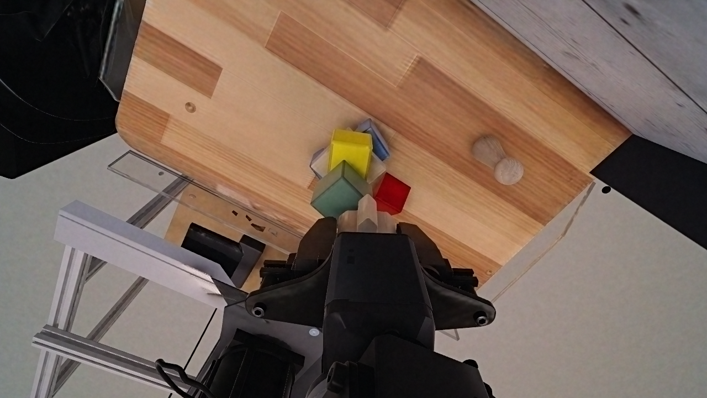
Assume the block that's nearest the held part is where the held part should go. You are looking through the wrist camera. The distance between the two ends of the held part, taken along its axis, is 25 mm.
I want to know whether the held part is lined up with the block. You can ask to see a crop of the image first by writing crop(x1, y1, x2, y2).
crop(270, 140, 460, 330)
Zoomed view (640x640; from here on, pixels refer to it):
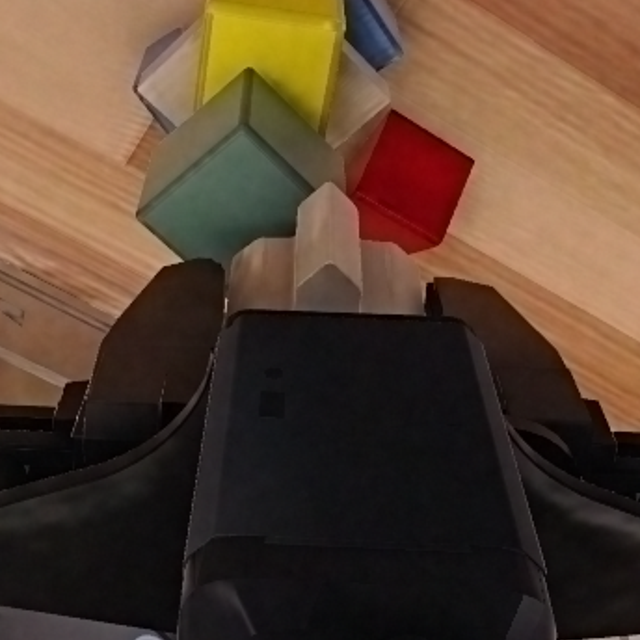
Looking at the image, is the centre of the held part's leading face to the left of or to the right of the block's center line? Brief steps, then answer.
Leading end at (324, 262), block at (241, 223)
Gap along the axis ≈ 9.5 mm
Pushed straight on, it lands at (323, 236)
Its miss has a component of 82.6 px to the right
Scale that way ≈ 5.33 px/mm
Offset = 82.6 / 5.33 = 15.5 mm
Answer: right
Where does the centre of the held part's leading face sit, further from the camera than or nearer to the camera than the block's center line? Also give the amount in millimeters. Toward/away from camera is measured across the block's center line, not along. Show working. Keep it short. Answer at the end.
Leading end at (324, 262), block at (241, 223)
Gap along the axis ≈ 9.5 mm
Pushed straight on, it lands at (323, 236)
Its miss has a component of 9.2 px further from the camera
Scale that way ≈ 4.62 px/mm
Offset = 9.2 / 4.62 = 2.0 mm
Answer: 2.0 mm further
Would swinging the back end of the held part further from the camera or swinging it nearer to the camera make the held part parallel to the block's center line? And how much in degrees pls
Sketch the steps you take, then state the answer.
If it were straight, the held part would be seen about 32° from end-on
It's seen about 34° from end-on
Its back end leans 34 - 32 = 2° further from the camera, so its leading end points nearer to the camera
Answer: 2° nearer
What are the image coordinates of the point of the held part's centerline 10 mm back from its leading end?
(324, 295)
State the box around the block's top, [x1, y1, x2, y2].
[131, 122, 352, 315]
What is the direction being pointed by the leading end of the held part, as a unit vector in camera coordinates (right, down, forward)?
[0.03, -0.51, 0.86]
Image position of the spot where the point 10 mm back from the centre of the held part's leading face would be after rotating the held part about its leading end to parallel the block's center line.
(325, 293)
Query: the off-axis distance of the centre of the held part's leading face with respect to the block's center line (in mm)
15.6
